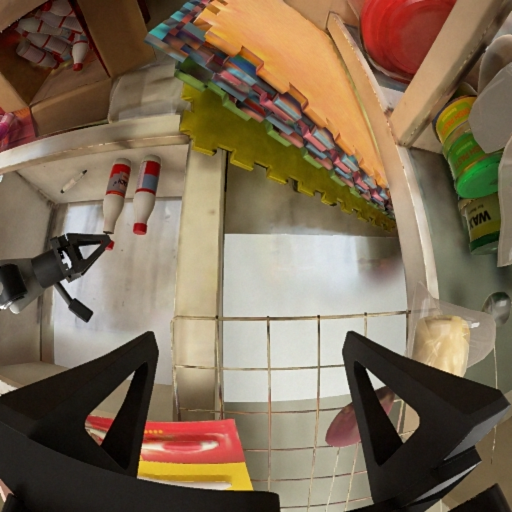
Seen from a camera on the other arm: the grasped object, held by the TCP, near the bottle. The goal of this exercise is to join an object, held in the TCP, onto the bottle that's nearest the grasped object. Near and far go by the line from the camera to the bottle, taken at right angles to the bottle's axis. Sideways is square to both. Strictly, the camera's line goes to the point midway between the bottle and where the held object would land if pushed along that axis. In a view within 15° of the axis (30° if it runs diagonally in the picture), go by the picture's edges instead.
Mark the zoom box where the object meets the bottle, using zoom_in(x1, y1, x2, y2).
zoom_in(40, 210, 140, 310)
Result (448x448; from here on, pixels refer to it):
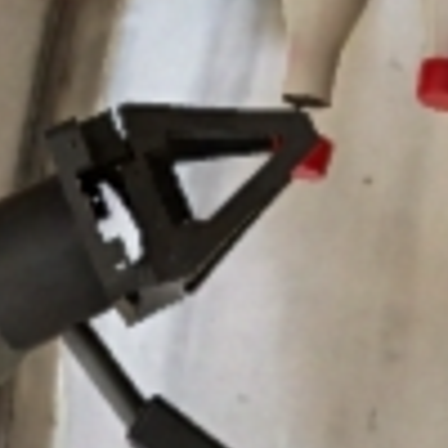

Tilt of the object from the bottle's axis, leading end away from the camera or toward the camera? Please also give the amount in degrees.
0°

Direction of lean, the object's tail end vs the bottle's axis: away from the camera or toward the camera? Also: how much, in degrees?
0°

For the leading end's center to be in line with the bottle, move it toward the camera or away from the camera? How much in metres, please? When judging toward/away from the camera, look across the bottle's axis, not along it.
Unclear from this view: probably between 0.0130 m toward and 0.0130 m away. I'd look again from closer, or from another side.

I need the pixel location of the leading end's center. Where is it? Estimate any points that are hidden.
(306, 138)

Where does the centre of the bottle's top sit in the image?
(306, 101)

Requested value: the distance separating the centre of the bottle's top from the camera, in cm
47.8 cm

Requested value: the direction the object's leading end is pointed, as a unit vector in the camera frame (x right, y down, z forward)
[0.09, -0.95, 0.31]

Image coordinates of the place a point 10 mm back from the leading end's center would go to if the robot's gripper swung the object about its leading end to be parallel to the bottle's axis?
(302, 162)

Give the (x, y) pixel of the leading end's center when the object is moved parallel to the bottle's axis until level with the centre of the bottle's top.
(311, 104)

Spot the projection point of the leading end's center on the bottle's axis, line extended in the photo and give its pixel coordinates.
(300, 135)
